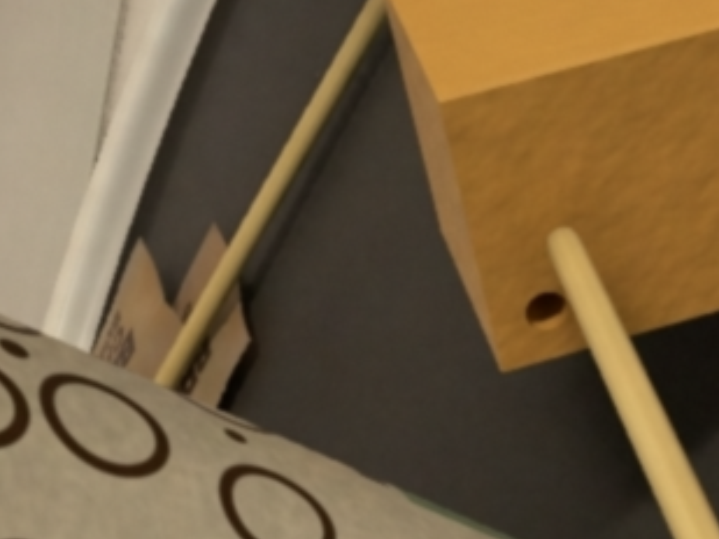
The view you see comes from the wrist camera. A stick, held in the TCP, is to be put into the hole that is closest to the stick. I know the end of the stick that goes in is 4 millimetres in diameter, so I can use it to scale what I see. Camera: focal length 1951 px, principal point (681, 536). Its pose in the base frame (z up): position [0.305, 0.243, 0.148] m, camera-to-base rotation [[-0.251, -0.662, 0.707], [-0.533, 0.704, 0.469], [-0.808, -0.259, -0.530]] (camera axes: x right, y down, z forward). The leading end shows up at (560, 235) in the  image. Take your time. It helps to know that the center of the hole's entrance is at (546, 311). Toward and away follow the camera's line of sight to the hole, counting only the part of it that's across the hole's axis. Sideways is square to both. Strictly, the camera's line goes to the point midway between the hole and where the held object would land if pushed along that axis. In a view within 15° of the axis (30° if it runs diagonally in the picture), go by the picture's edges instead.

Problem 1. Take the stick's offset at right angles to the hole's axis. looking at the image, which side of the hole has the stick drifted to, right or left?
right
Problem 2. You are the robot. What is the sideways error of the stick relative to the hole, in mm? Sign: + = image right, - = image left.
+4.8 mm
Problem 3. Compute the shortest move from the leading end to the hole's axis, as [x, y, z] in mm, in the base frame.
[-0.8, 9.1, -4.2]
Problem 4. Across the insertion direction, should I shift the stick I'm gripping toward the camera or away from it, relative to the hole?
I should shift it away from the camera.
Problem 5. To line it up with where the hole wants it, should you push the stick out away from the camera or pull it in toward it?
Push out
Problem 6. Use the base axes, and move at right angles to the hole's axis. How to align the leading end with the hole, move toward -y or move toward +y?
+y
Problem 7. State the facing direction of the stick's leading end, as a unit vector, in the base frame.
[0.99, -0.04, 0.12]
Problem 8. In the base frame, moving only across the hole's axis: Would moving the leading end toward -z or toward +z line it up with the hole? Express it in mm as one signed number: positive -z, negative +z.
4.2
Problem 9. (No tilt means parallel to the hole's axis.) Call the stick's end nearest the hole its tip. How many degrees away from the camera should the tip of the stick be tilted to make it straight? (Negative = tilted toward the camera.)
10°
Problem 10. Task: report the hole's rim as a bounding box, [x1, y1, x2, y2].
[525, 291, 568, 329]
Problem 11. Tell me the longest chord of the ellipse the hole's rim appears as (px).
44 px
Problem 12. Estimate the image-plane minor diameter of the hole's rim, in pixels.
37 px
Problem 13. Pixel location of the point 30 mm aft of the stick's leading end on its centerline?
(651, 434)
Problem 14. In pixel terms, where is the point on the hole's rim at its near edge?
(538, 294)
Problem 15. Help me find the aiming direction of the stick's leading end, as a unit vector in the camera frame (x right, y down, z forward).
[-0.33, -0.72, 0.62]
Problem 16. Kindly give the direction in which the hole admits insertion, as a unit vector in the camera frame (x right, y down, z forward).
[-0.30, -0.60, 0.74]
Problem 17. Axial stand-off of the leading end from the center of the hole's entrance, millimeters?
1.8 mm
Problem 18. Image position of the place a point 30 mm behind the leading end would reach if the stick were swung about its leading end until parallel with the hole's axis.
(641, 393)
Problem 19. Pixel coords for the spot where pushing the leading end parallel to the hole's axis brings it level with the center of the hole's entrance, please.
(555, 227)
